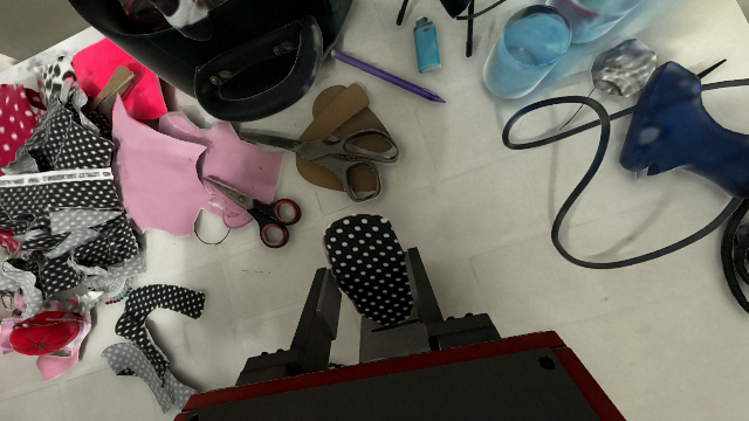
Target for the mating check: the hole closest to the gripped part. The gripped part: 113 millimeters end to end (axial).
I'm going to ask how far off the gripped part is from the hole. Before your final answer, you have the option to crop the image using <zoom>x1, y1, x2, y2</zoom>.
<zoom>250, 180, 450, 380</zoom>
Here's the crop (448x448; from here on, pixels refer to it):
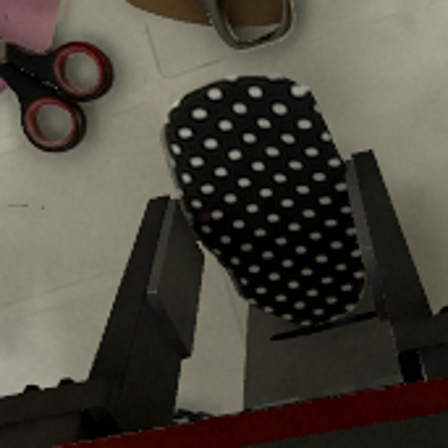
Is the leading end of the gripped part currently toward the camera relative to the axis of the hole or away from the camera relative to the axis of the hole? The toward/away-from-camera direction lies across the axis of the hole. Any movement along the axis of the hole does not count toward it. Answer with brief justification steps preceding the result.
Leading end at (319, 323), hole at (326, 326)
Gap along the axis ≈ 10.2 mm
Pushed straight in, it lands at (328, 340)
Its miss has a component of 13.5 px toward the camera
Scale that way ≈ 2.23 px/mm
Offset = 13.5 / 2.23 = 6.1 mm
Final answer: Toward
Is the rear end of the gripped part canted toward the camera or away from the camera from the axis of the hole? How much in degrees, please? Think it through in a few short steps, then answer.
If it were straight, the gripped part would be seen about 41° from end-on
It's seen about 34° from end-on
Its rear end leans 41 - 34 = 7° toward the camera, so its leading end points away from the camera
Final answer: Toward, 7°
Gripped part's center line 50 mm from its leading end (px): (284, 235)
